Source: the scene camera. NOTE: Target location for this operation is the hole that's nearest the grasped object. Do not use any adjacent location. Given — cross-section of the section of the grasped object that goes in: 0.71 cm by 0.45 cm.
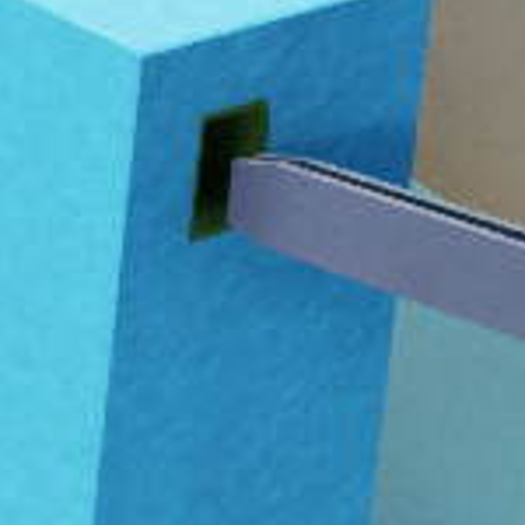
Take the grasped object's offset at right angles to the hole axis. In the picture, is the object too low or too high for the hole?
It's too low in the picture.
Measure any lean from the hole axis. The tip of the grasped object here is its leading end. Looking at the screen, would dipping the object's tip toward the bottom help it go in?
No
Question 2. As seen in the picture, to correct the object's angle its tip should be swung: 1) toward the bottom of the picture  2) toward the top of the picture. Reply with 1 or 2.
2
